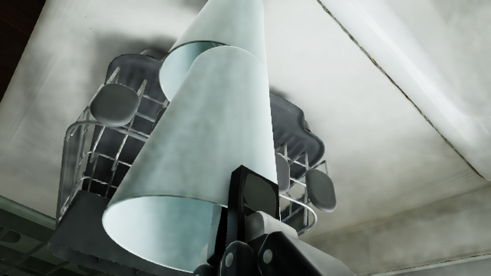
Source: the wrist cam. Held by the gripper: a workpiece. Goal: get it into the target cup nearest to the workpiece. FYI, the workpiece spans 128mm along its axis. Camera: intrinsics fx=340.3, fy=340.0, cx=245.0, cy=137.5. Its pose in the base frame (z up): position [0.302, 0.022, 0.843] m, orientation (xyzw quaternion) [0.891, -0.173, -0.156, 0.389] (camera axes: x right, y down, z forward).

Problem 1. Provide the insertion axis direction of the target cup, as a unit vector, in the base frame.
[0.00, 0.00, -1.00]
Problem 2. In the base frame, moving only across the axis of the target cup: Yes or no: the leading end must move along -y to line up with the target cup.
Yes
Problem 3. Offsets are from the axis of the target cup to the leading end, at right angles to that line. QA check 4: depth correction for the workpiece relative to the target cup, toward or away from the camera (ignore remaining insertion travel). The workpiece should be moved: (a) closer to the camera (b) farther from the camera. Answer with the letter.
b
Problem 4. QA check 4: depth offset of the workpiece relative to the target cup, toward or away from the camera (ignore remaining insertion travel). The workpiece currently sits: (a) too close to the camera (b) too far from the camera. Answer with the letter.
a
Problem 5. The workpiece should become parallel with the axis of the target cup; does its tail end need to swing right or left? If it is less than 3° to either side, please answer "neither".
neither
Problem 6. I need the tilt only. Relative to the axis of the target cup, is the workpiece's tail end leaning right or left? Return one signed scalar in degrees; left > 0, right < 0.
-1.2
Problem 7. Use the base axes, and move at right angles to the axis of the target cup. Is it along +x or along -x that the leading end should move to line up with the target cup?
-x
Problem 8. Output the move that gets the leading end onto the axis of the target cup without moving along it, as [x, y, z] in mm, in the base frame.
[-23.3, -11.7, 0.0]
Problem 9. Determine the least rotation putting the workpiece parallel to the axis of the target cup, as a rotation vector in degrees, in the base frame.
[-1, -1, 0]
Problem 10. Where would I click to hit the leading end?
(229, 77)
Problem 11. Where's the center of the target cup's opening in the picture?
(213, 88)
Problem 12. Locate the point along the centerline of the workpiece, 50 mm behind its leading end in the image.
(218, 127)
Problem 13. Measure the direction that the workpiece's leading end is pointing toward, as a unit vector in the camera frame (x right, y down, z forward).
[0.12, -0.75, 0.65]
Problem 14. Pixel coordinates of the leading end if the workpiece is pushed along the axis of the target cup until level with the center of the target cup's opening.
(232, 69)
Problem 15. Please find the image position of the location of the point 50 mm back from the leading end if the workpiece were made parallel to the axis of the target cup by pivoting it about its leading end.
(216, 126)
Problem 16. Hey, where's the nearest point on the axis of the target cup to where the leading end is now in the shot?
(210, 96)
